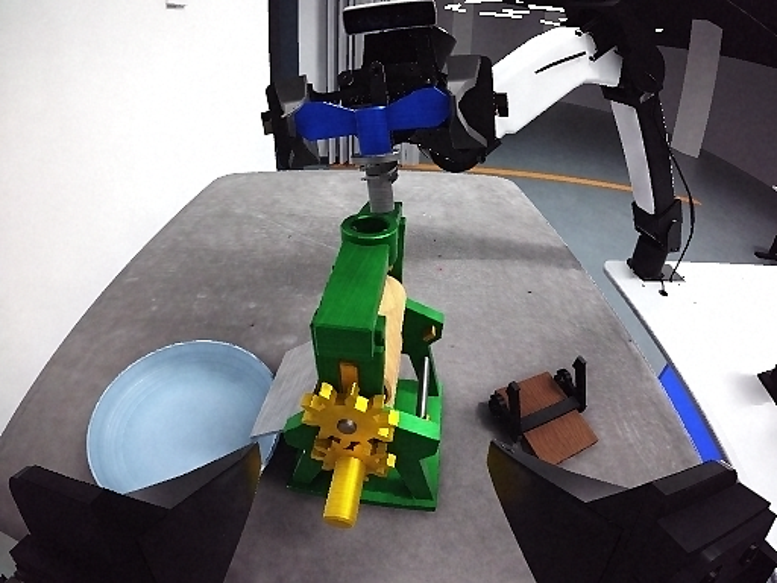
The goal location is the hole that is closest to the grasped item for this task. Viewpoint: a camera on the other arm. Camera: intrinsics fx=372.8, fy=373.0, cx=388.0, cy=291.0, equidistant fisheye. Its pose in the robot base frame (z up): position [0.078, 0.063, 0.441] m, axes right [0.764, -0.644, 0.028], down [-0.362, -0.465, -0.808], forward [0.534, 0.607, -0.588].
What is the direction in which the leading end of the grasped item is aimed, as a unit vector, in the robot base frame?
[0.02, -0.19, -0.98]
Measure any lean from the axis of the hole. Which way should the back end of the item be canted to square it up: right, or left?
It should be canted right.
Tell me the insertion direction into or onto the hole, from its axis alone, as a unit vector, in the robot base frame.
[0.00, 0.00, -1.00]
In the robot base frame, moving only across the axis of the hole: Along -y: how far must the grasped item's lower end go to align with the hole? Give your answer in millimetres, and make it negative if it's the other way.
-6.7
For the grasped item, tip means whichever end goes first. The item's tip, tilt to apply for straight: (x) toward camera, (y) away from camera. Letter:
y
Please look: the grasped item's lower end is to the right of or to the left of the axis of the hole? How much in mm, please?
6.8 mm right
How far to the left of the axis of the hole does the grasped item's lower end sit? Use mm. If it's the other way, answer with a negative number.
-6.8
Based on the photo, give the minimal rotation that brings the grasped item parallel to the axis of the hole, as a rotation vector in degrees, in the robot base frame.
[11, 1, 0]
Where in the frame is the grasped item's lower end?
[383, 212]
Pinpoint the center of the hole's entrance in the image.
[369, 224]
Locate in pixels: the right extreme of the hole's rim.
[389, 224]
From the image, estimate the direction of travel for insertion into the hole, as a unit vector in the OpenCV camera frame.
[-0.03, 0.81, 0.59]
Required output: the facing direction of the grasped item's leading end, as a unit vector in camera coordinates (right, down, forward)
[0.11, 0.87, 0.48]
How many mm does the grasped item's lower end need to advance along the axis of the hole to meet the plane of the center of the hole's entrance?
8.2 mm
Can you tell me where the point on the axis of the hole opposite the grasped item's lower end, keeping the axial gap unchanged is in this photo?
[369, 209]
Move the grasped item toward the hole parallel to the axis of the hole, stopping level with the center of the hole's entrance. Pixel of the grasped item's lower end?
[382, 227]
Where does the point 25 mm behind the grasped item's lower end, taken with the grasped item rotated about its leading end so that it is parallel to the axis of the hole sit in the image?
[384, 164]
